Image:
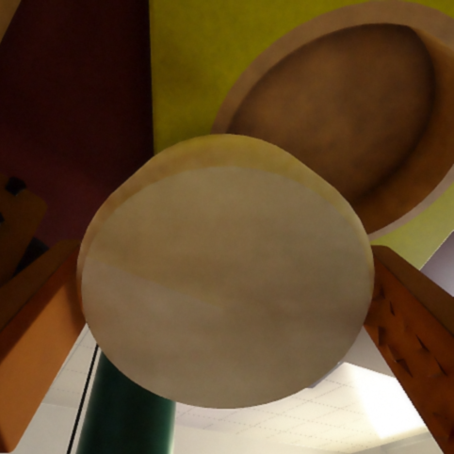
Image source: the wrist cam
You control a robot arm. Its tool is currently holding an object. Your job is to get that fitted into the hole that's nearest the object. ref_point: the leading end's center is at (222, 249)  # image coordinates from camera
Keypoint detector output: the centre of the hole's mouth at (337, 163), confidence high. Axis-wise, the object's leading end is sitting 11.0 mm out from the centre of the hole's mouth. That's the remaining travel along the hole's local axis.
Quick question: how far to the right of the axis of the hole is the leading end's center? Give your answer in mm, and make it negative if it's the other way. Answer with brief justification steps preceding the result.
Leading end at (222, 249), hole at (337, 163)
Gap along the axis ≈ 11.0 mm
Pushed straight in, it lands at (221, 218)
Its miss has a component of 126.0 px left
Scale that way ≈ 4.26 px/mm
Offset = 126.0 / 4.26 = 29.6 mm
So: -29.6

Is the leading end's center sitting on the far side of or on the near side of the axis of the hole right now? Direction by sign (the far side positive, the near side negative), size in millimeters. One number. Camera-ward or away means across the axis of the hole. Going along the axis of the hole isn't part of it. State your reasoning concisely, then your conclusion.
Leading end at (222, 249), hole at (337, 163)
Gap along the axis ≈ 11.0 mm
Pushed straight in, it lands at (221, 218)
Its miss has a component of 21.3 px to the far side
Scale that way ≈ 3.3 px/mm
Offset = 21.3 / 3.3 = 6.5 mm
So: +6.5

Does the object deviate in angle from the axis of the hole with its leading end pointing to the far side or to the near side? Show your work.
If it were straight, the object would be seen about 46° from end-on
It's seen about 25° from end-on
Its back end leans 46 - 25 = 21° to the near side, so its leading end points to the far side
So: far side

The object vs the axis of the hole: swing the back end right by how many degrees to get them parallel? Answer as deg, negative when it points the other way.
-5

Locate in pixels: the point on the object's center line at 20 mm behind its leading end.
(224, 298)

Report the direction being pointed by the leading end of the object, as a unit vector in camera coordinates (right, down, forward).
[0.01, -0.40, 0.91]

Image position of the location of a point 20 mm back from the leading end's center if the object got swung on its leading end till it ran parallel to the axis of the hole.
(226, 325)

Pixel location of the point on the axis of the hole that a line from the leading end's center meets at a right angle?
(353, 192)

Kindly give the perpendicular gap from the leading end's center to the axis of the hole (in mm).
30.3 mm

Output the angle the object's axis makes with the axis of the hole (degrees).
21°
